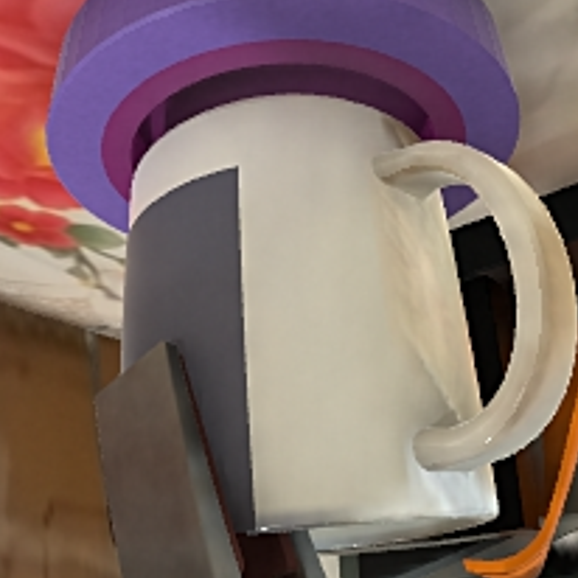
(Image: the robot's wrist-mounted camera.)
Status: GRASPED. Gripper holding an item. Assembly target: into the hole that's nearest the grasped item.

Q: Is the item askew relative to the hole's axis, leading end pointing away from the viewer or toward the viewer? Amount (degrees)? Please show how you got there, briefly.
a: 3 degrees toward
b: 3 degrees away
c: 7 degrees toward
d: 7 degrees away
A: If it were straight, the item would be seen about 59° from end-on
It's seen about 56° from end-on
Its tail end leans 59 - 56 = 3° toward the viewer, so its leading end points away from the viewer
Final answer: b
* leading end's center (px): (283, 181)
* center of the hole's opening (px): (284, 164)
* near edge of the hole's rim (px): (280, 63)
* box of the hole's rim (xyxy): [130, 63, 437, 234]
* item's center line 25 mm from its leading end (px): (289, 264)
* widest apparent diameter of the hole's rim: 307 px
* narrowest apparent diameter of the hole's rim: 171 px
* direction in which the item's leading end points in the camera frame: [-0.09, -0.87, 0.49]
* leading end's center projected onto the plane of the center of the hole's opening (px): (283, 172)
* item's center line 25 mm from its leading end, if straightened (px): (287, 266)
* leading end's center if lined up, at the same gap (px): (285, 174)
